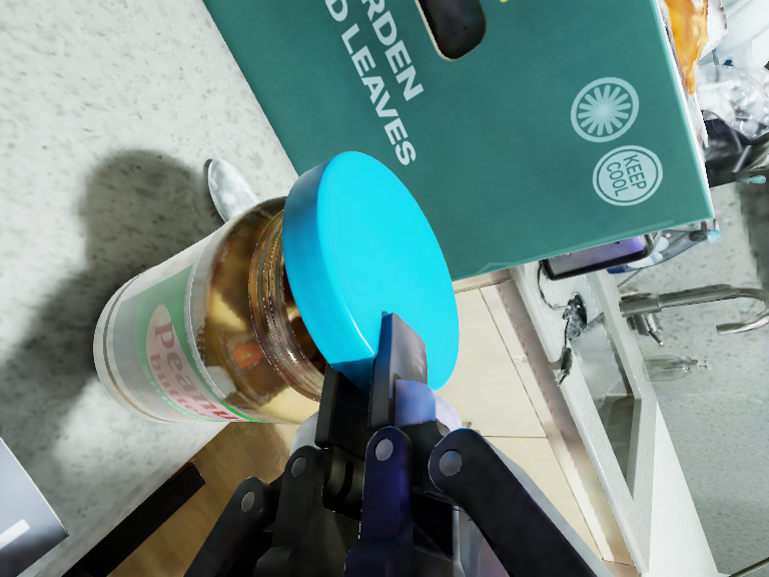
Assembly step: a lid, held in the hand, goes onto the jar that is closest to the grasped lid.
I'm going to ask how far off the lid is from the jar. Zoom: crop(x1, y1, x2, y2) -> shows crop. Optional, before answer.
crop(150, 30, 560, 440)
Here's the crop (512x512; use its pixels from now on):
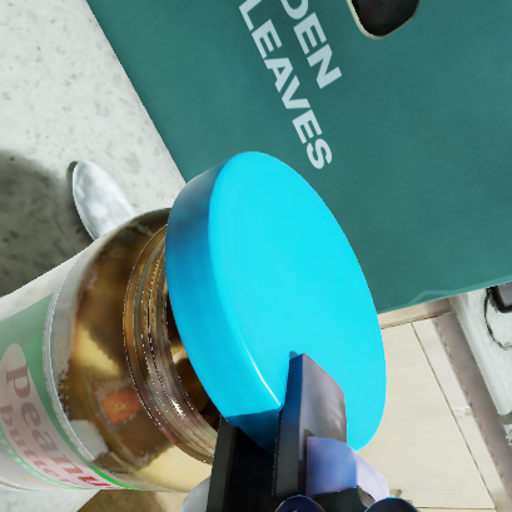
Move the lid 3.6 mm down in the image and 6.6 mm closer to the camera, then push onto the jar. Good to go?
No. That move goes the wrong way. Swing the lid's rear end 5 deg down in the image and 11 deg closer to the camera, pivoting on its leading end. Shift the lid 3.6 mm down in the image and 6.6 mm farther from the camera. Then slide it straight on.
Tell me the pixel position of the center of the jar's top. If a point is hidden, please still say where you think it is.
(265, 326)
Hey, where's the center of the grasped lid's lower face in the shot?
(274, 312)
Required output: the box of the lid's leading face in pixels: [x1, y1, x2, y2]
[163, 172, 348, 464]
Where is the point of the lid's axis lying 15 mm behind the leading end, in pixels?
(314, 296)
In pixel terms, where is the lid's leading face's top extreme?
(223, 172)
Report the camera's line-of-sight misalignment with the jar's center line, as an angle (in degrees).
47 deg
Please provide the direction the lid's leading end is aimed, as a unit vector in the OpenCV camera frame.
[-0.82, 0.32, 0.47]
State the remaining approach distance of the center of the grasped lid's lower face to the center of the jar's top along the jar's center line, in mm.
11.5 mm
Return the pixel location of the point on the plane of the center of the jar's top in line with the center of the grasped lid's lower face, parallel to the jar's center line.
(249, 319)
